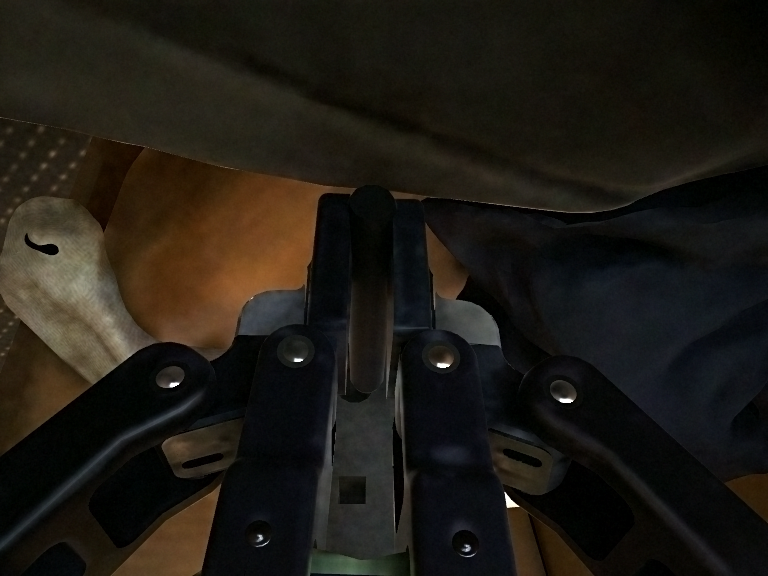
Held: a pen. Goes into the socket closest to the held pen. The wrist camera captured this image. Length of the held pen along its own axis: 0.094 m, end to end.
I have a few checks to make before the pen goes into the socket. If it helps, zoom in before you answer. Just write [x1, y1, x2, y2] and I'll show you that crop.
[300, 290, 480, 470]
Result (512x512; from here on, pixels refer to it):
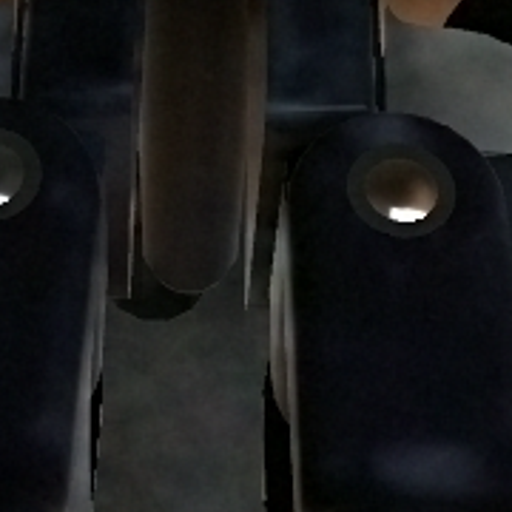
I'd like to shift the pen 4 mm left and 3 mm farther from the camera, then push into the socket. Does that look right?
No. Tilt the pen's back end 7° farther from the camera, pivoting on its leading end. Then make that move, and slide it straight in.
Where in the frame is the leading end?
[189, 258]
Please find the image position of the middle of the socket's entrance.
[155, 274]
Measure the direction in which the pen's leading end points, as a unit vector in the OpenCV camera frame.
[-0.04, 0.51, 0.86]
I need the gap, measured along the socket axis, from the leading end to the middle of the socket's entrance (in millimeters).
9 mm
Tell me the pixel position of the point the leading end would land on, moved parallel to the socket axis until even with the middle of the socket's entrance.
[188, 294]
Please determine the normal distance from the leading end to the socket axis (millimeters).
5 mm
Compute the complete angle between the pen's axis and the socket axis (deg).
7°
